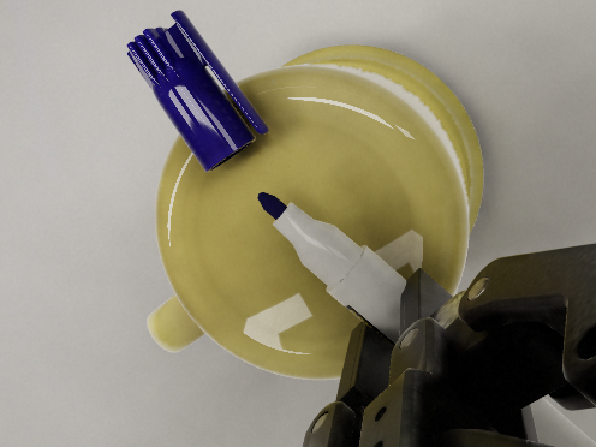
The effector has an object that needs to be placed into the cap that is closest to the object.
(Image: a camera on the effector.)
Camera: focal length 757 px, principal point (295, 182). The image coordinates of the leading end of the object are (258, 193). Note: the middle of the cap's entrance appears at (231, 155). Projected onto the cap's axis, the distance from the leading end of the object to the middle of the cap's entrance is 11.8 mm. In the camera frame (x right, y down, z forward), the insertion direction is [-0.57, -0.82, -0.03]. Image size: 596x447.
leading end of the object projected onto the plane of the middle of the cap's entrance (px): (230, 154)
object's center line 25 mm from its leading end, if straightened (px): (316, 276)

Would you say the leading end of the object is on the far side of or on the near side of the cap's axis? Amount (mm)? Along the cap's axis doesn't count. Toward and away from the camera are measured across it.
Hard to tell from this view: somewhere between 29.0 mm to the near side and 1.0 mm to the near side. I'd look again from closer, or from another side.
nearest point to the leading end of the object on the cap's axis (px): (257, 193)

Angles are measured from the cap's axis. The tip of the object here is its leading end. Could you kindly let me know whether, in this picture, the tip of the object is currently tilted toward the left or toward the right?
The tip is tilted toward the left.

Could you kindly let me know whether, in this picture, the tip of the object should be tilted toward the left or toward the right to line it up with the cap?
The tip should be tilted toward the right.
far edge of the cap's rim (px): (232, 156)

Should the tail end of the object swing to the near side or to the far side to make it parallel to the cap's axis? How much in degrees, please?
1° to the near side
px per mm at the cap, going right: 3.9
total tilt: 15°
